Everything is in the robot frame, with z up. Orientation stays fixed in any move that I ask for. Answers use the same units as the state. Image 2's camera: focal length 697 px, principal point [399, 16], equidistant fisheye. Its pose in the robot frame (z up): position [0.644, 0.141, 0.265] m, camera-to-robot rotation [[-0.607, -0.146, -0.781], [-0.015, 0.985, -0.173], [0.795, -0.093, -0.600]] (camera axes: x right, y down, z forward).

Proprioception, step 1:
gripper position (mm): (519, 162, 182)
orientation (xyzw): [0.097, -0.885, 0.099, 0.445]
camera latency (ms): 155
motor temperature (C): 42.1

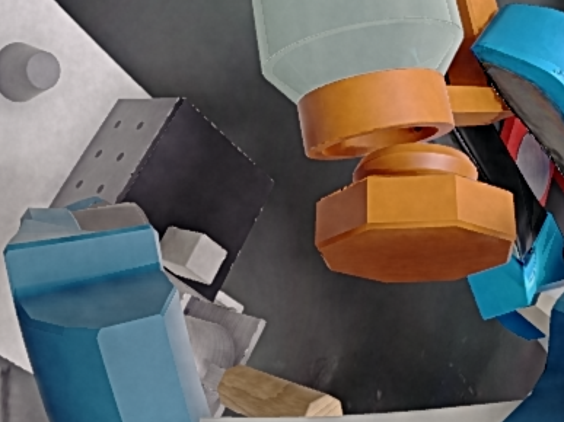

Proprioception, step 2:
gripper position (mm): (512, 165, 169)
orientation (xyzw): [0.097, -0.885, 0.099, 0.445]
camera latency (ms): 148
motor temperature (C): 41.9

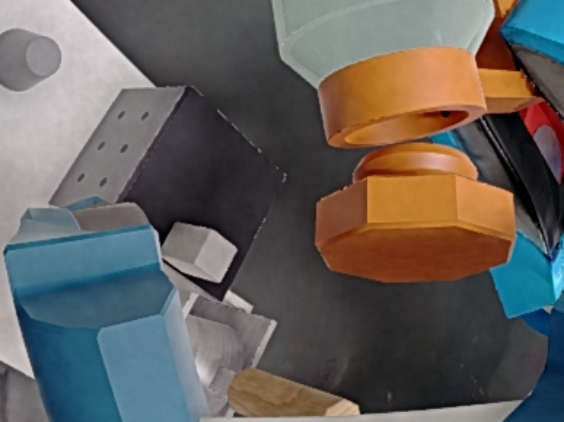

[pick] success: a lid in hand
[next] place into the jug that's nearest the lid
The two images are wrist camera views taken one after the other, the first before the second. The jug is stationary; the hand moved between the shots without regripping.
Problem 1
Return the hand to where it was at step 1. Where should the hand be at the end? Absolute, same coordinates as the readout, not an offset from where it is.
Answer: (519, 162, 182)
